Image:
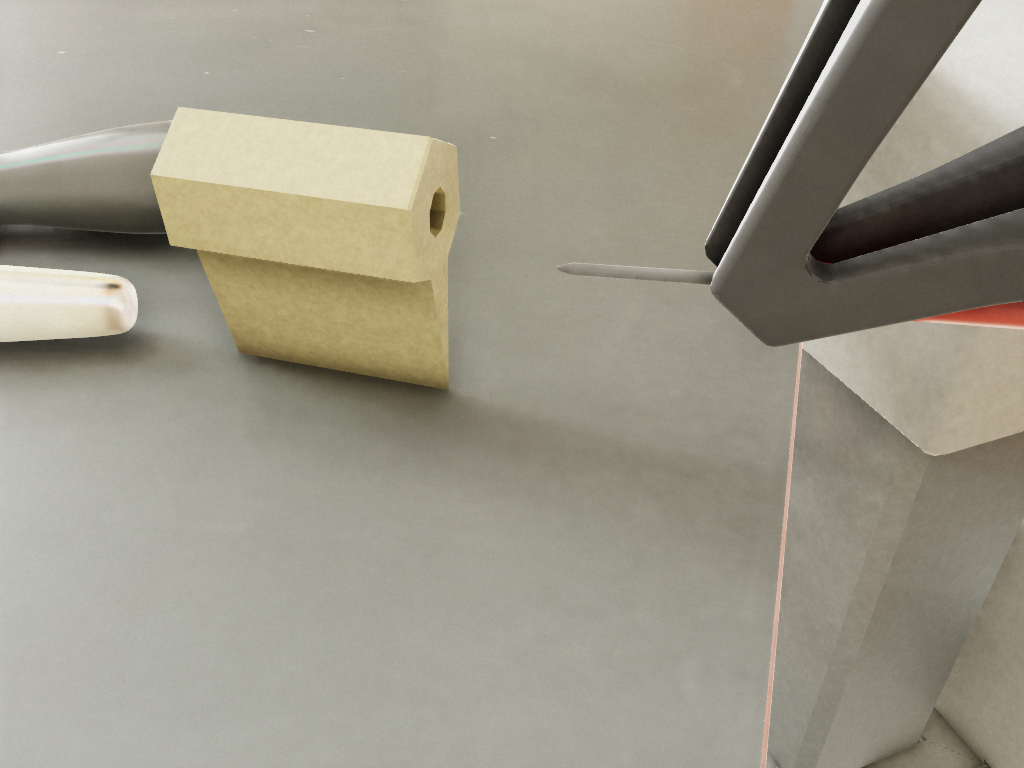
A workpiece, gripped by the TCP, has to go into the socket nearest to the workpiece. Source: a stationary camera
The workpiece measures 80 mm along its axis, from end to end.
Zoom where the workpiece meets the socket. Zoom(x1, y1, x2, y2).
zoom(380, 60, 770, 450)
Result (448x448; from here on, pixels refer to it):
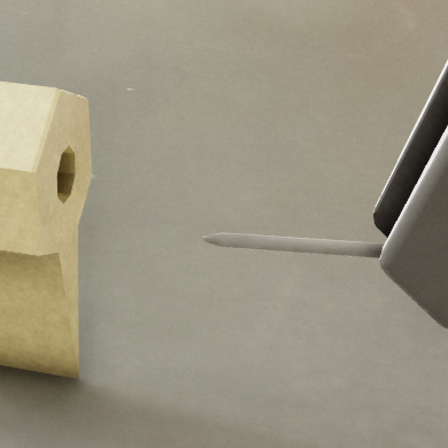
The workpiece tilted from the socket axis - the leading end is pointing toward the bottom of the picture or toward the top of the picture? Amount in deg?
4° down
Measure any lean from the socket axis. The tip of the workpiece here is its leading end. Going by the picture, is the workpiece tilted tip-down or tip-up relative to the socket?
tip-down
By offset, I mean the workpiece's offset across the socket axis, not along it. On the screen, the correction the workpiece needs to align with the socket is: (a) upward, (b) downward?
(a) upward
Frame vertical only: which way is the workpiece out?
Toward the bottom
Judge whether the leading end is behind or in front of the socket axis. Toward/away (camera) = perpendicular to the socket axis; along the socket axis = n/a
Behind
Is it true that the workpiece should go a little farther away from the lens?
No
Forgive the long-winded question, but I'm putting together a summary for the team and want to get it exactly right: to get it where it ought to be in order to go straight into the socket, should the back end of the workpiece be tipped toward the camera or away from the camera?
Away
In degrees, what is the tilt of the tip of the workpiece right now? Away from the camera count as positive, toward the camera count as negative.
+4°
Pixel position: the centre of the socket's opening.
[66, 174]
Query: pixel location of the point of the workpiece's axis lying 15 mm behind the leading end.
[305, 245]
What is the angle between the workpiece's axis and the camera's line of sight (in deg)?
76
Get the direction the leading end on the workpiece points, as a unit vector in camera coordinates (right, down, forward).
[-0.96, -0.10, 0.28]
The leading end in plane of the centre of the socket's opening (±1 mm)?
No
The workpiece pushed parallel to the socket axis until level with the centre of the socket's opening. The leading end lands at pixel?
[72, 219]
